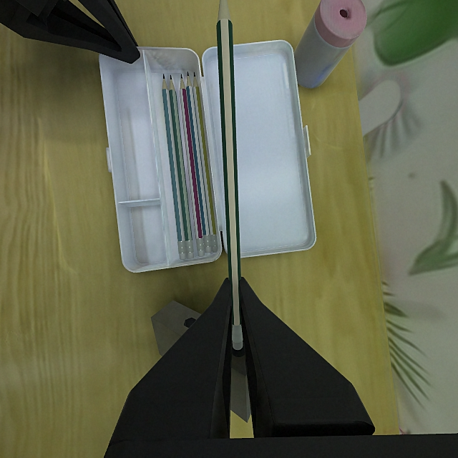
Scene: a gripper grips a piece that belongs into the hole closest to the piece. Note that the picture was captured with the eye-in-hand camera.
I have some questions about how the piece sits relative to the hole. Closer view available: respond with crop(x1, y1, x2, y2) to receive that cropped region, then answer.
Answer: crop(170, 290, 270, 390)
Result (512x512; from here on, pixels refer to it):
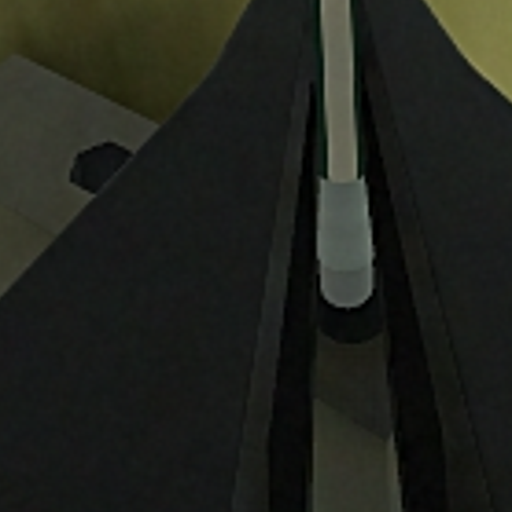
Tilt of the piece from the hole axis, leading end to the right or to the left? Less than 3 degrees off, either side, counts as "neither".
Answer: neither
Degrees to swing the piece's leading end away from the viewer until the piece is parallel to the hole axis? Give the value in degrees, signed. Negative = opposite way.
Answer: 7
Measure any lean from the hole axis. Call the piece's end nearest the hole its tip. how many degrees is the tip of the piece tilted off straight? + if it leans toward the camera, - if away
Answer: +7°
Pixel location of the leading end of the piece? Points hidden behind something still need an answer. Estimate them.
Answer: [347, 289]
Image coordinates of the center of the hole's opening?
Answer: [351, 304]
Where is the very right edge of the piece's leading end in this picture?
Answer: [373, 288]
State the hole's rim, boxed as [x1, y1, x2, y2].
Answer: [309, 266, 392, 344]
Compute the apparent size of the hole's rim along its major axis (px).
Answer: 83
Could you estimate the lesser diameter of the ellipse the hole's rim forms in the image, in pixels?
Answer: 76
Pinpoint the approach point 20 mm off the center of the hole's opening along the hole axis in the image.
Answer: [344, 180]
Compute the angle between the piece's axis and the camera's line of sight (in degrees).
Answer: 45
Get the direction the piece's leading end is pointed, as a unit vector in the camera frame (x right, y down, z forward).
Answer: [0.04, 0.98, 0.19]
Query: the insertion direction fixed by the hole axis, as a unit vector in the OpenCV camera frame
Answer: [0.05, 0.95, 0.31]
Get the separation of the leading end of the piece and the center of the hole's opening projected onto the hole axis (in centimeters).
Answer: 0.24
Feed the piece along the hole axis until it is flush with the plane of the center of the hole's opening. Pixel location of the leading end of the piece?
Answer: [347, 303]
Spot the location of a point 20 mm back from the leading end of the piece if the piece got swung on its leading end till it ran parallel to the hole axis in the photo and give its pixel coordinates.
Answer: [340, 164]
